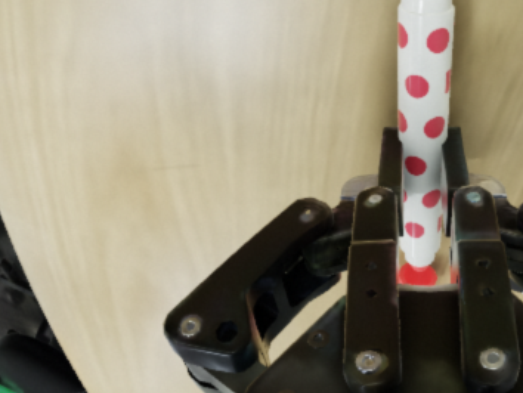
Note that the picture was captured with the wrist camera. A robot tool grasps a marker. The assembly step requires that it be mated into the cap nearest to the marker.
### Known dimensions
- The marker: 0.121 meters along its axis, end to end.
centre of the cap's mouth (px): (418, 275)
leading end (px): (419, 267)
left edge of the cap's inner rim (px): (403, 271)
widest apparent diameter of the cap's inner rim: 30 px
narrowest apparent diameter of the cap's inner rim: 22 px
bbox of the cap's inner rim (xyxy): [403, 264, 432, 287]
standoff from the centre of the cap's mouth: 8.4 mm
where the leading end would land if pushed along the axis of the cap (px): (416, 280)

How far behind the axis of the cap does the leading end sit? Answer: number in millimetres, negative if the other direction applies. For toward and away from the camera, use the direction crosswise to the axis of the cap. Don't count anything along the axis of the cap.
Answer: -2.9

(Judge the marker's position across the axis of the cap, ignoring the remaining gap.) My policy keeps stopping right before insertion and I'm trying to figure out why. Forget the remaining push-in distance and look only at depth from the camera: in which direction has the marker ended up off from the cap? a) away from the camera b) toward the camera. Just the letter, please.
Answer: b

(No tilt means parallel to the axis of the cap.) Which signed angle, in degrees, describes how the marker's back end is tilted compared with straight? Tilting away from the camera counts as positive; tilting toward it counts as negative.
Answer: -2°

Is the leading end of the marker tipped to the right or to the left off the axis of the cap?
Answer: right

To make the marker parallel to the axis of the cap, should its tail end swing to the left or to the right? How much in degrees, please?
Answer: right, 9 deg
